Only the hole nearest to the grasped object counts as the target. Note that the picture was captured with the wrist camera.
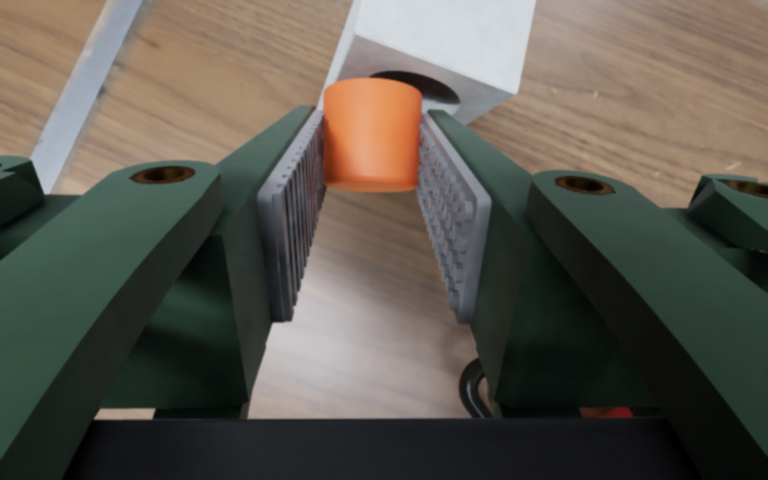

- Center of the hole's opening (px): (411, 97)
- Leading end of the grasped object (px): (373, 96)
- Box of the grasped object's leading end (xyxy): [323, 77, 421, 111]
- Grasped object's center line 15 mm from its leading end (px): (371, 150)
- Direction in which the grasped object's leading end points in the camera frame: [0.03, -1.00, -0.01]
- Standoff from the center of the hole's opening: 3.0 mm
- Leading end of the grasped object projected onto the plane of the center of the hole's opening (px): (375, 86)
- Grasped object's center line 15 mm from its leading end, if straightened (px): (361, 147)

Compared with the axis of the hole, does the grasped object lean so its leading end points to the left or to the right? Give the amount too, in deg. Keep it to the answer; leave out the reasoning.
11° left

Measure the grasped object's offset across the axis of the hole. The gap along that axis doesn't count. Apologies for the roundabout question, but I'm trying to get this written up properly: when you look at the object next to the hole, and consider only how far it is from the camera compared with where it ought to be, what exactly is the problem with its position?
It's too close to the camera

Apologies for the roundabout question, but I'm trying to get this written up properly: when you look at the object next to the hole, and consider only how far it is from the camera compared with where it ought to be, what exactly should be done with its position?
Move it farther from the camera

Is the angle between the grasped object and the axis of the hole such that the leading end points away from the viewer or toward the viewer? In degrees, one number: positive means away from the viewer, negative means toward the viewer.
-5

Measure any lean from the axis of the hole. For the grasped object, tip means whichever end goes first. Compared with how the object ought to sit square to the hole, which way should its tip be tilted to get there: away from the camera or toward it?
Away from the camera

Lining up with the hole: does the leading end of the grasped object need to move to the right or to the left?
Right
